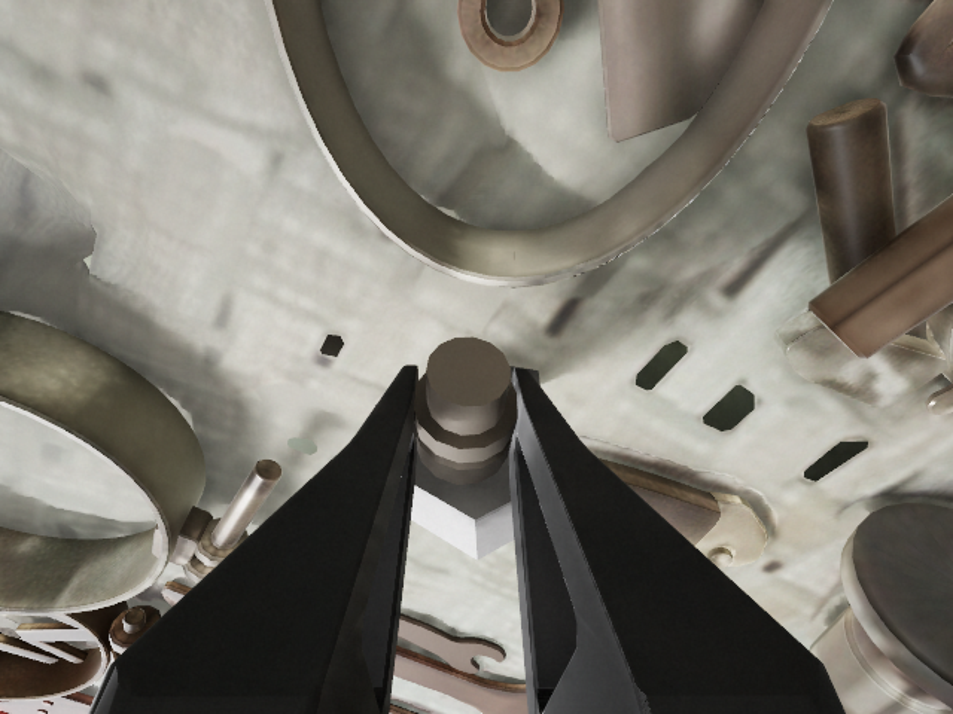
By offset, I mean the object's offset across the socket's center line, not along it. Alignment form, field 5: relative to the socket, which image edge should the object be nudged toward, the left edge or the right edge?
Right edge

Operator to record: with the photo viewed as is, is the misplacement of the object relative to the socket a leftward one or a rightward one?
Leftward

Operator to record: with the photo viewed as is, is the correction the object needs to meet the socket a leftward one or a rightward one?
Rightward

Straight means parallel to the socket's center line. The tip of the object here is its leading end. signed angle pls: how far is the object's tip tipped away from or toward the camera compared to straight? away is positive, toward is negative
+5.9°

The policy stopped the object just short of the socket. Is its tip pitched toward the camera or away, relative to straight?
Its tip is pitched away from the camera.

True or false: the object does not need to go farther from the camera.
False

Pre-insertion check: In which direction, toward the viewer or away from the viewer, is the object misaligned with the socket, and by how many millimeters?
Toward the viewer, 2.2 mm

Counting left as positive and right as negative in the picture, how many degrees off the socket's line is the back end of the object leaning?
-5.0°

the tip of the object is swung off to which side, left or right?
left

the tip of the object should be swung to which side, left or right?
right
